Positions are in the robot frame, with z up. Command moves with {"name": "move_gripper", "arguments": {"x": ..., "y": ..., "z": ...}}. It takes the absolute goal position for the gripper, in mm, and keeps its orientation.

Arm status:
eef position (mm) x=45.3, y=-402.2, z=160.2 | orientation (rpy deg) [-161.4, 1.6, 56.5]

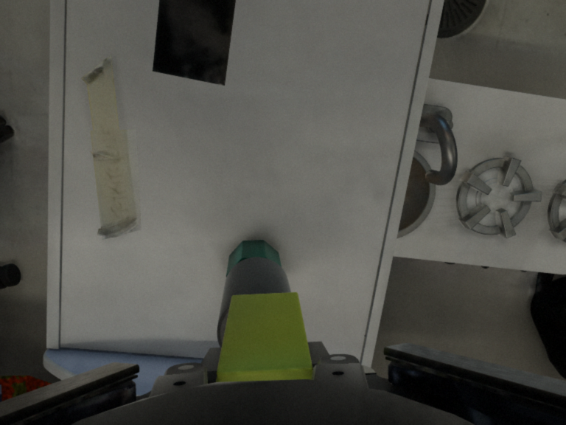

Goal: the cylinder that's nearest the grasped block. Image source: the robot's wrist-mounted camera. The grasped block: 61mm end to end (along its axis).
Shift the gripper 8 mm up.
{"name": "move_gripper", "arguments": {"x": 45.3, "y": -402.2, "z": 168.2}}
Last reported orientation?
[-161.4, 1.6, 56.5]
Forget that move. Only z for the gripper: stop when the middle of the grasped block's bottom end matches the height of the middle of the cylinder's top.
{"name": "move_gripper", "arguments": {"x": 45.3, "y": -402.2, "z": 131.6}}
